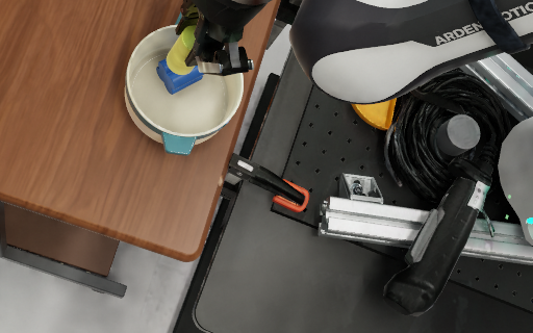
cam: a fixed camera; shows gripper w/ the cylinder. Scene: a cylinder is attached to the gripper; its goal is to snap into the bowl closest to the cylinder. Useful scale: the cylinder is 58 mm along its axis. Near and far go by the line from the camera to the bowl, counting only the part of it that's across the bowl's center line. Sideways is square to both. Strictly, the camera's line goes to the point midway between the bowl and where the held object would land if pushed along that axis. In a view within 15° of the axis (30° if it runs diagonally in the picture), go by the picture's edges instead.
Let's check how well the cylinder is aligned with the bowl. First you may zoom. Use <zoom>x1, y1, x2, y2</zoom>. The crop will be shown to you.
<zoom>50, 0, 290, 240</zoom>
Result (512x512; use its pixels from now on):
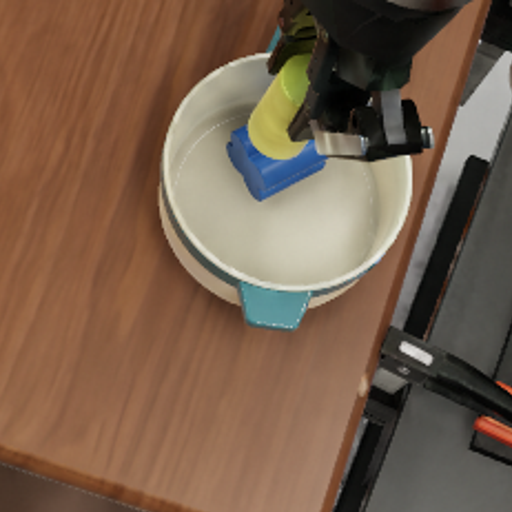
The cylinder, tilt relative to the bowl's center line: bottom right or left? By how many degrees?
5° left
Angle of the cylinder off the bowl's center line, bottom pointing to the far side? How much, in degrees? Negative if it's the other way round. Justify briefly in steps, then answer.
If it were straight, the cylinder would be seen about 22° from end-on
It's seen about 30° from end-on
Its tail end leans 30 - 22 = 8° to the far side, so its bottom points to the near side
So: -8
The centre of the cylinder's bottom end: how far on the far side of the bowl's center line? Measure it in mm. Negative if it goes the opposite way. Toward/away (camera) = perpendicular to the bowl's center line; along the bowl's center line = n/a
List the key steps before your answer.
Bottom at (277, 131), bowl at (290, 169)
Gap along the axis ≈ 16.8 mm
Pushed straight in, it lands at (271, 143)
Its miss has a component of 15.2 px to the far side
Scale that way ≈ 1.88 px/mm
Offset = 15.2 / 1.88 = 8.1 mm
So: 8.1
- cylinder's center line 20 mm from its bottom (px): (288, 115)
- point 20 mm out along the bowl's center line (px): (296, 155)
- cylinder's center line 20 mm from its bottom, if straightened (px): (283, 117)
